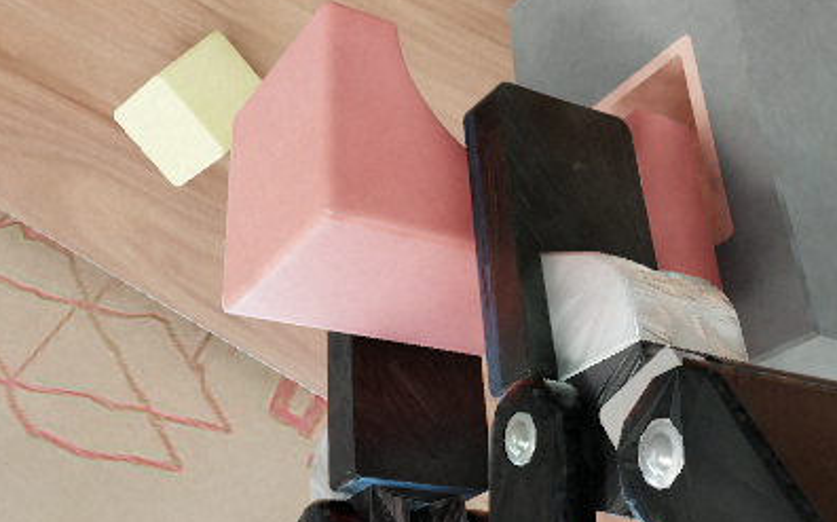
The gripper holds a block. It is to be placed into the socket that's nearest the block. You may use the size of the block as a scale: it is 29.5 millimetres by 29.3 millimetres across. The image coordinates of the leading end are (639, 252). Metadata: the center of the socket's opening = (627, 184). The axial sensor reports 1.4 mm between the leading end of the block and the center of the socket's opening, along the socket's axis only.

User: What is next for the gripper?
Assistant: Move the block 9.4 mm toward the top of the picture and 9.5 mm to the far side. Then slide it straight in.
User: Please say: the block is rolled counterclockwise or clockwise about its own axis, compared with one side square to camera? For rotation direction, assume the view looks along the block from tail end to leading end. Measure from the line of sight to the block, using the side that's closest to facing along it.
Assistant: counterclockwise
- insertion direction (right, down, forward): [0.82, 0.26, 0.51]
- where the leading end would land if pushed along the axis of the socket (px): (646, 254)
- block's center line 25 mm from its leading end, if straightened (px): (506, 212)
